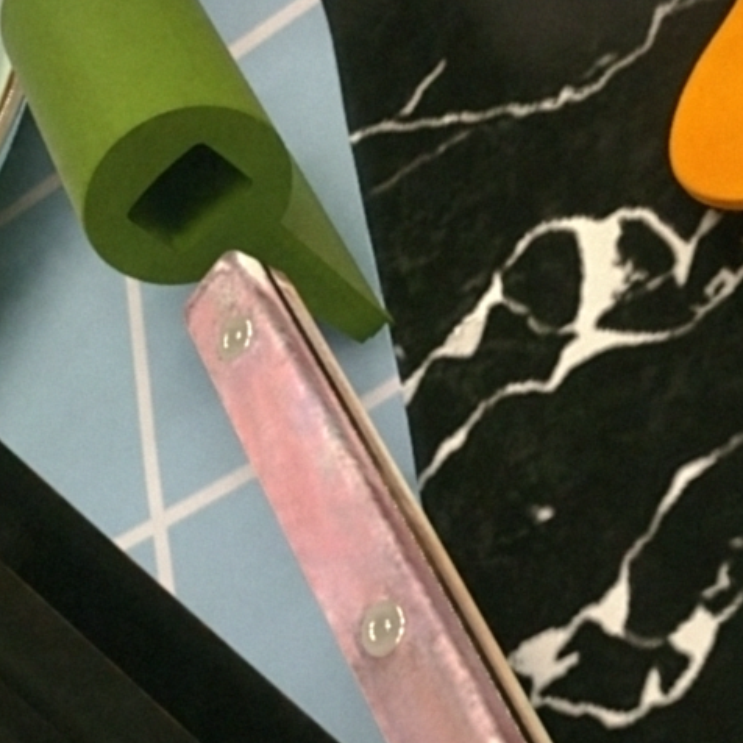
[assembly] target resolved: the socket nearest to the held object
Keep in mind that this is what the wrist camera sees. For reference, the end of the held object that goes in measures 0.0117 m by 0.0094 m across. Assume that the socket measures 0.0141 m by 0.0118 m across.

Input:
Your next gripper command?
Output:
Turn the held object 9 deg clockwise, as seen from its rear end. Then push it straight in.
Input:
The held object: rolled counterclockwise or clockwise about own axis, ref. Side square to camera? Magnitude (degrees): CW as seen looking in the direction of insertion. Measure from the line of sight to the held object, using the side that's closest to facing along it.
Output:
counterclockwise, 31 deg
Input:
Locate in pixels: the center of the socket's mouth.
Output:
(190, 199)
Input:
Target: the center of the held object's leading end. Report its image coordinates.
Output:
(229, 286)
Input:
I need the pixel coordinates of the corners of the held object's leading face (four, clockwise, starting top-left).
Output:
(227, 240), (282, 266), (231, 330), (175, 306)
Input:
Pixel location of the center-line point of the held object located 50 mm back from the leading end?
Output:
(384, 579)
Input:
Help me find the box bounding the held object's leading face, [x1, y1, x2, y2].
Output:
[175, 240, 282, 330]
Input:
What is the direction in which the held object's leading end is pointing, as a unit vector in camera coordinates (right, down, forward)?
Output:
[-0.40, -0.68, 0.61]
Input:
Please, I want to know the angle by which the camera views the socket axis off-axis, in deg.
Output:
39 deg
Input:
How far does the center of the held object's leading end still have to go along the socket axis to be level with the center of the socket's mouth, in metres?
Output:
0.0182 m
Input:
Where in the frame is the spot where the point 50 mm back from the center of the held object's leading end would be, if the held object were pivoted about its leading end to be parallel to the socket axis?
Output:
(381, 583)
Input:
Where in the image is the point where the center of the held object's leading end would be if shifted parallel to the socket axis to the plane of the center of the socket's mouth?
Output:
(185, 199)
